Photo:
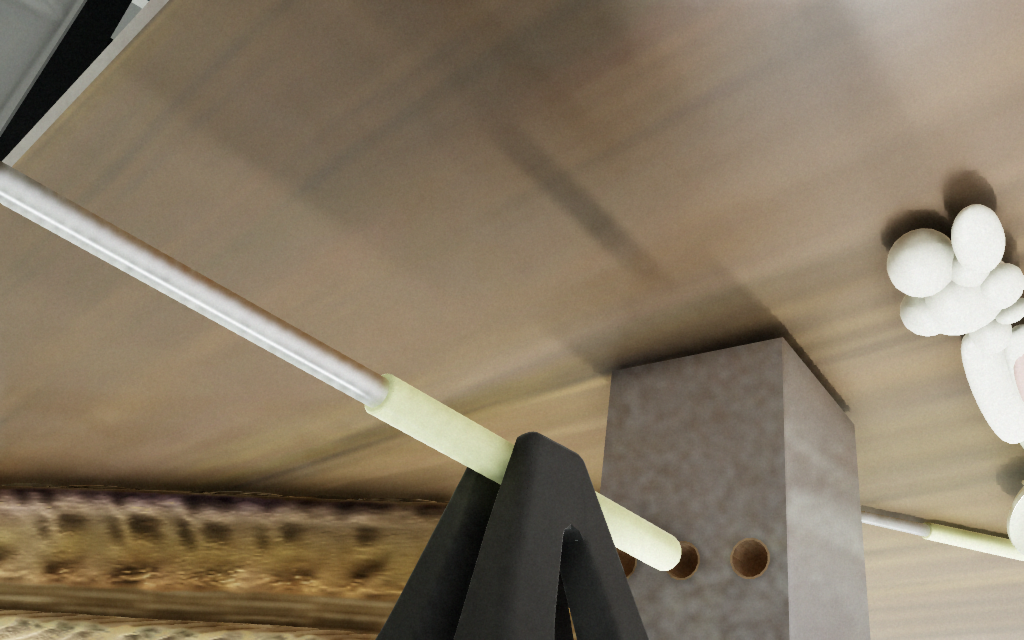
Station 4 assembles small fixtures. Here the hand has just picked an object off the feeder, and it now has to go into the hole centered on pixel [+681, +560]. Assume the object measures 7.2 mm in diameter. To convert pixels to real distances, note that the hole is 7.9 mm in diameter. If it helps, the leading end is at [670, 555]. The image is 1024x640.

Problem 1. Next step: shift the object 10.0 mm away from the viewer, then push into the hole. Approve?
Yes. It's already straight, so go ahead.
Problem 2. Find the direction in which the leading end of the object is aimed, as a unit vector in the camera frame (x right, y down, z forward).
[0.63, 0.47, 0.62]
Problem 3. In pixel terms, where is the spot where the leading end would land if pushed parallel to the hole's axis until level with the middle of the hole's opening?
[716, 584]
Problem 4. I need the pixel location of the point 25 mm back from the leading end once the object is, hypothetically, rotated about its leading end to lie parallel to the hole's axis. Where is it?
[604, 514]
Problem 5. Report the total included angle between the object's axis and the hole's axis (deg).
2
